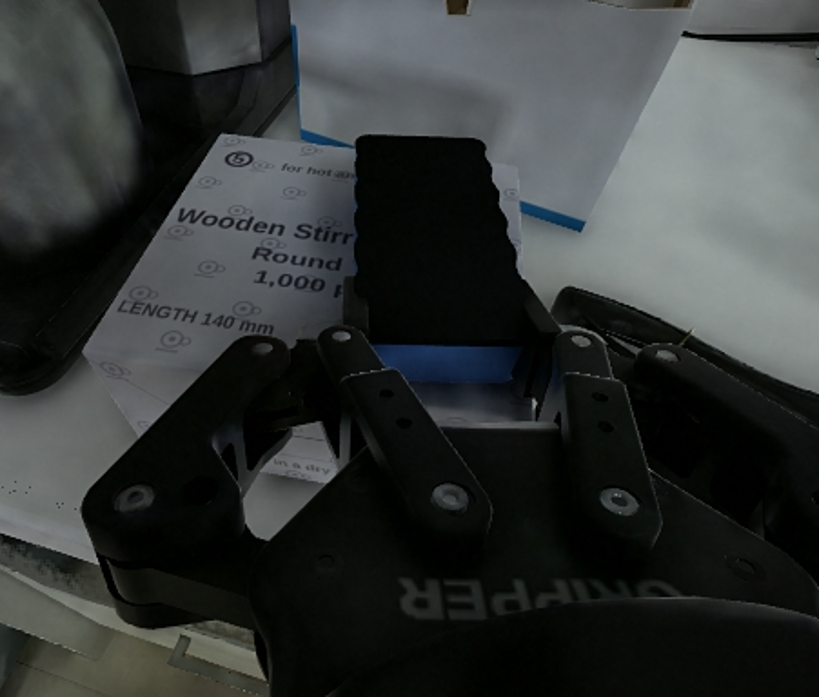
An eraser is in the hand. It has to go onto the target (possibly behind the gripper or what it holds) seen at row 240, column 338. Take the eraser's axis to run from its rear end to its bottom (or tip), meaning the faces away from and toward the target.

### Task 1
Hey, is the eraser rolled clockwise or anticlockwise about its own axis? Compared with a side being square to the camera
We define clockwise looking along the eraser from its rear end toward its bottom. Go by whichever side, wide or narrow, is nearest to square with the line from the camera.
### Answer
anticlockwise
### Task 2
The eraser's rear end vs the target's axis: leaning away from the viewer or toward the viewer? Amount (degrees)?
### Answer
toward, 0.5°
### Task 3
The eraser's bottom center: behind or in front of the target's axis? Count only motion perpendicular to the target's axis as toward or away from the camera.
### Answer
in front
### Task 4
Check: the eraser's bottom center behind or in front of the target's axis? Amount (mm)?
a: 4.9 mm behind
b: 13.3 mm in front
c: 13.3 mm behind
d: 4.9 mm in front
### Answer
b
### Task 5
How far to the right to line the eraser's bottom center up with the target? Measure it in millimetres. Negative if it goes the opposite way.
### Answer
-32.9
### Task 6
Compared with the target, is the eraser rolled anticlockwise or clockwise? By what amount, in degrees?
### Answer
anticlockwise, 9.1°
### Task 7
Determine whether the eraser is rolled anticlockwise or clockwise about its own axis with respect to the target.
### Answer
anticlockwise
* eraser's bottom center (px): [422, 266]
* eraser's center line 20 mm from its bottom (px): [430, 223]
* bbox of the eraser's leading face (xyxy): [352, 182, 518, 384]
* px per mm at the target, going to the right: 2.5
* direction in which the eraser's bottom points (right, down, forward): [-0.03, 0.62, 0.79]
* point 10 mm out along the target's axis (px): [338, 219]
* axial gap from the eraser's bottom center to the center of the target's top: 1.8 mm
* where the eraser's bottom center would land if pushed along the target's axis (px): [421, 270]
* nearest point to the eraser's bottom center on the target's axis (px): [338, 237]
